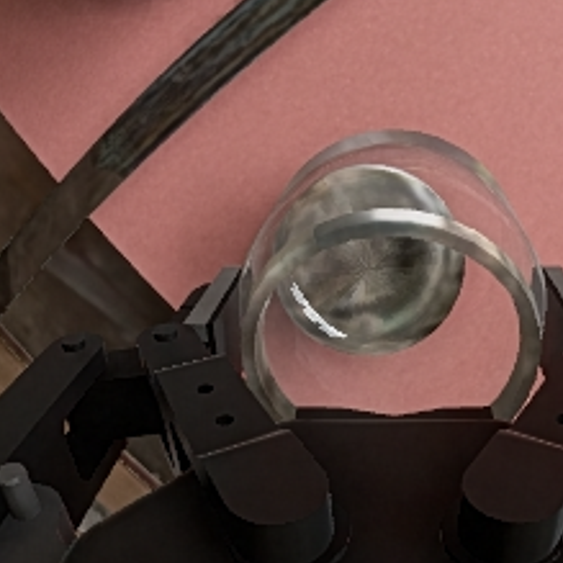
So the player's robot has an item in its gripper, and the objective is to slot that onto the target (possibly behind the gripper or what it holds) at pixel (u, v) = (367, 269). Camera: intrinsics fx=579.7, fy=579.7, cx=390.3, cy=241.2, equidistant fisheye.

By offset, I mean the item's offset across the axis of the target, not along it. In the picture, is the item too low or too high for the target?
It's too high in the picture.
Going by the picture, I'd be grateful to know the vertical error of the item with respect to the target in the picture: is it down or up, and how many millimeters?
Up, 11.8 mm
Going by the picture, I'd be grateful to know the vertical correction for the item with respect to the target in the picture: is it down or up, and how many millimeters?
Down, 11.8 mm
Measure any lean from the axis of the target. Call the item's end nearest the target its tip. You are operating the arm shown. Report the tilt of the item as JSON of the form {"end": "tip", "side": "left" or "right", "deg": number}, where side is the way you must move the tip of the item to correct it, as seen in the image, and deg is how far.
{"end": "tip", "side": "left", "deg": 2}
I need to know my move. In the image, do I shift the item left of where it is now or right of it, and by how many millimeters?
Left of it, 8.7 mm
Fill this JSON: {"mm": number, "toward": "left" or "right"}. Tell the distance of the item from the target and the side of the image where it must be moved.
{"mm": 8.7, "toward": "left"}
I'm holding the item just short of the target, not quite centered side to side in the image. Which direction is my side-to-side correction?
Leftward.
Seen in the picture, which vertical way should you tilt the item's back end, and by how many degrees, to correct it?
Up, 11°
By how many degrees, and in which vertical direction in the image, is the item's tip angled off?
11° up
